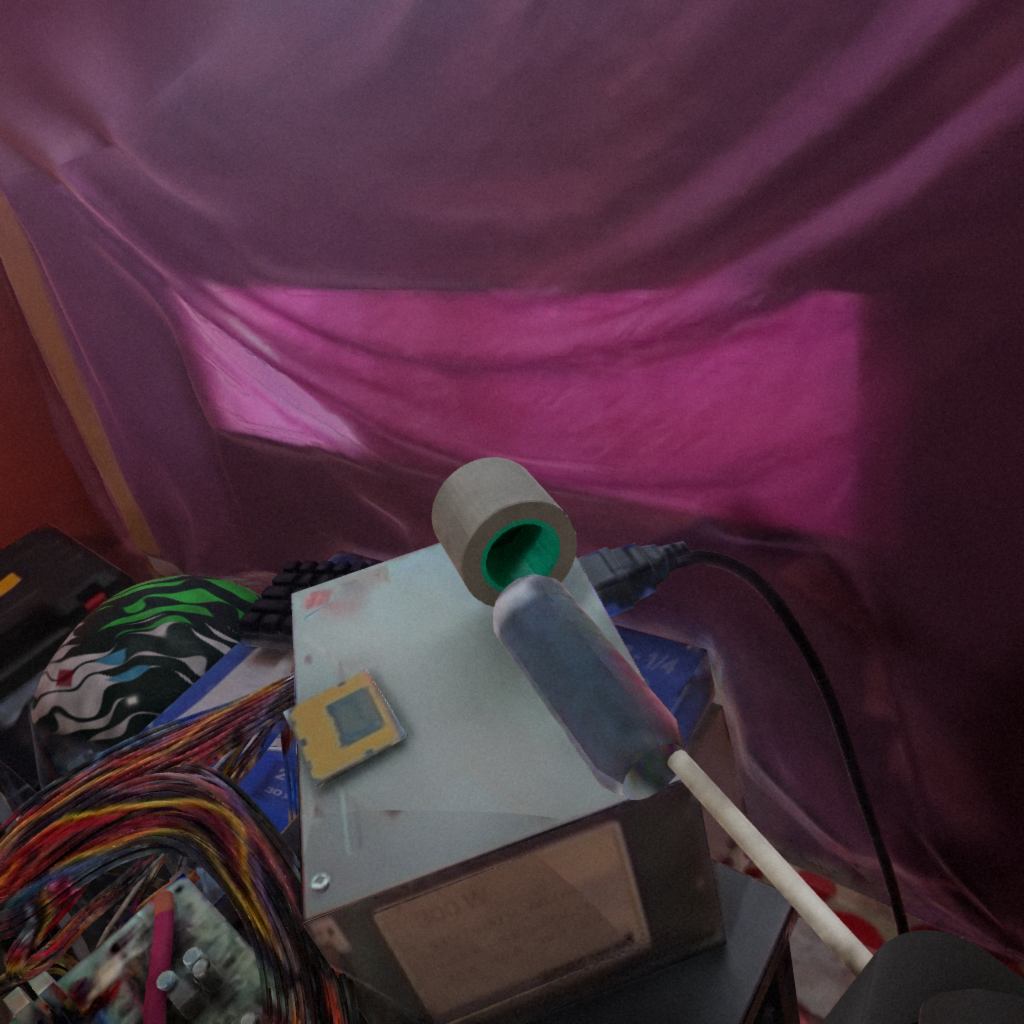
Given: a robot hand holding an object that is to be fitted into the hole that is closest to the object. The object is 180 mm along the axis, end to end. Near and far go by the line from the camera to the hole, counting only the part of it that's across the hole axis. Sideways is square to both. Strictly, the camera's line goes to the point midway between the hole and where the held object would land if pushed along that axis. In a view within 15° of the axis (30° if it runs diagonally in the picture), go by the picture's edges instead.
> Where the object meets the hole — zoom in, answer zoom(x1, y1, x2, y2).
zoom(300, 400, 740, 840)
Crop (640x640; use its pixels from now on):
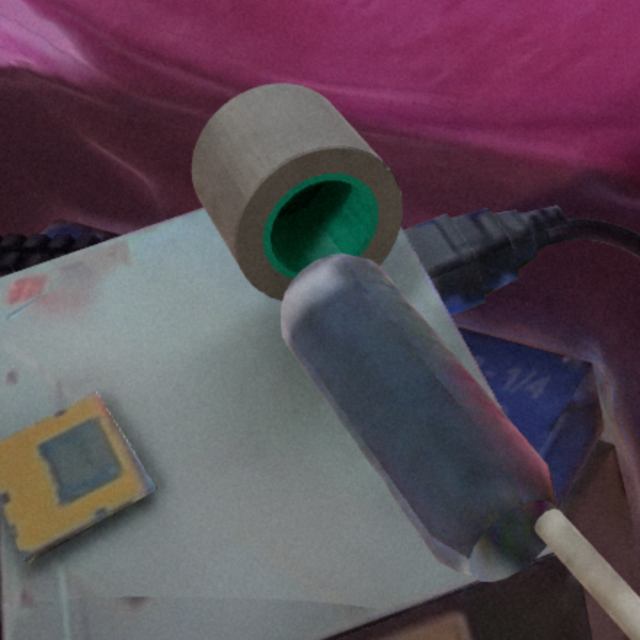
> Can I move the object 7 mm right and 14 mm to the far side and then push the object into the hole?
Not yet. Tilt the object's rear end 4° left and 8° to the near side, pivoting on its leading end. Then make that move, and push it straight in.
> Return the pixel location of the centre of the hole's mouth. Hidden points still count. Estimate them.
(321, 228)
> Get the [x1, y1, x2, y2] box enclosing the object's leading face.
[277, 249, 366, 331]
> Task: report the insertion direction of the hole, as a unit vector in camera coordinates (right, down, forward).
[-0.35, -0.44, 0.83]
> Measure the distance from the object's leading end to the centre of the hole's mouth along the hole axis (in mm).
34 mm
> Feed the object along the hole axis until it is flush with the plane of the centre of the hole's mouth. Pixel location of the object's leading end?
(264, 204)
